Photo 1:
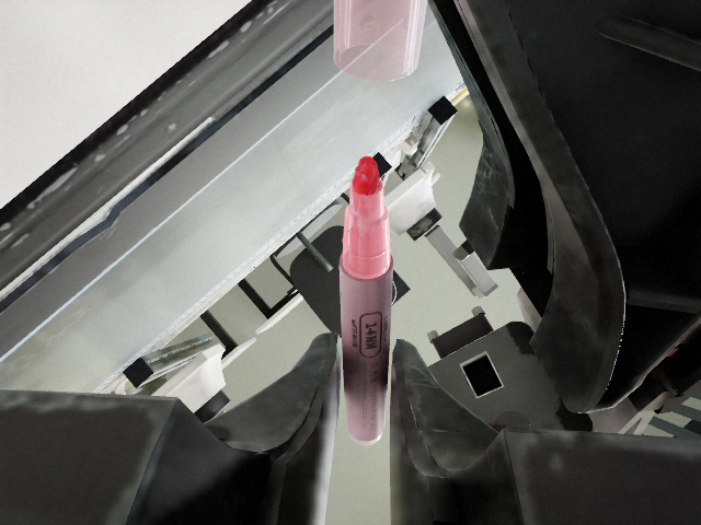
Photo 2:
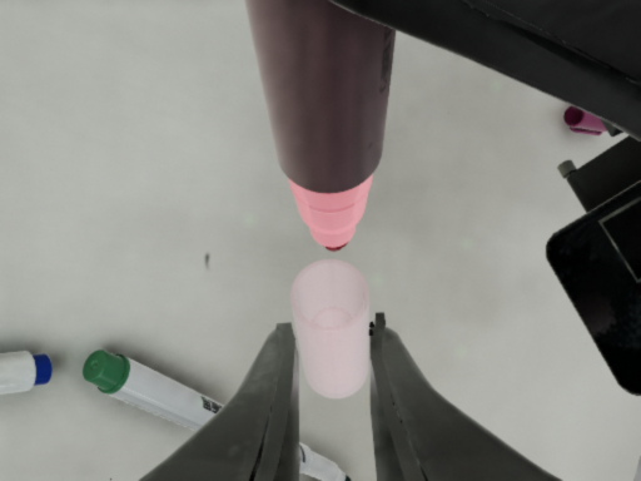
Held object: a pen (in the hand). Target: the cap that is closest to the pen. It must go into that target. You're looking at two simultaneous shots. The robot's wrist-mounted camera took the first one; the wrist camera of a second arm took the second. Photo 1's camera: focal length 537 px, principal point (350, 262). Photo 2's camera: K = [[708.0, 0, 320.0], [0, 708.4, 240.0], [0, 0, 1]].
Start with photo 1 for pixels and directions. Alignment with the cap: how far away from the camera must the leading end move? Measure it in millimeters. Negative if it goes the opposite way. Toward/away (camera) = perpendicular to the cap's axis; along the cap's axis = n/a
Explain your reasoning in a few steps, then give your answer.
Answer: Photo 1: leading end at (367, 157), cap at (375, 60)
Photo 2: leading end at (335, 245), cap at (329, 294)
Let g be the gap along the axis, d the offset away from photo 1's camera, and s the offset to the right in photo 1
s ≈ -0.1 mm
In photo 1 it looks 15.4 mm out along the axis: 0.9 g - 0.44 d = 15.4
In photo 2 it looks 1.5 mm across the axis (right is positive): -0.96 d + 0.29 s = 1.5
Solving: g = 16.3 mm, d = -1.6 mm
=> +1.6
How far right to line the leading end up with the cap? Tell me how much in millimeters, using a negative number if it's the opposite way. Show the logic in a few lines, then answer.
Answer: Leading end at (367, 157), cap at (375, 60)
Gap along the axis ≈ 16.5 mm
Pushed straight in, it lands at (374, 65)
Its miss has a component of 0.6 px left
Scale that way ≈ 6.75 px/mm
Offset = 0.6 / 6.75 = 0.1 mm
=> +0.1
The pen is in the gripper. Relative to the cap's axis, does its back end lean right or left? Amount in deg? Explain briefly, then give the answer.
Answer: Leading end at (367, 157)
50 mm back along its center line: (366, 329)
If it were straight, that would be at (354, 330)
The difference has a component of 12.1 px right
At about 4.2 px/mm, that's 12.1 / 4.2 = 2.9 mm
Its back end leans asin(2.9 / 50) = 3° that way, so its leading end points left
=> Right, 3°
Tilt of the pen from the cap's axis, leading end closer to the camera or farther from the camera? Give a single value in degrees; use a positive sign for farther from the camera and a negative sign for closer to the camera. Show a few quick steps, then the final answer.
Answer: Leading end at (367, 157)
50 mm back along its center line: (366, 329)
If it were straight, that would be at (354, 330)
The difference has a component of 1.6 px farther from the camera
At about 3.43 px/mm, that's 1.6 / 3.43 = 0.5 mm
Its back end leans asin(0.5 / 50) = 1° that way, so its leading end points closer to the camera
=> -1
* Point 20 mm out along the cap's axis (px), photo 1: (367, 168)
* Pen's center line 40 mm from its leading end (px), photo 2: (328, 65)
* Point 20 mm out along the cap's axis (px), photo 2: (324, 237)
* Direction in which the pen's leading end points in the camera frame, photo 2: [0.03, 0.40, 0.92]
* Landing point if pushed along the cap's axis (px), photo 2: (338, 290)
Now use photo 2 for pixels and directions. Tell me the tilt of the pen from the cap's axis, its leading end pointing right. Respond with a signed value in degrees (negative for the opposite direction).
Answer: 0
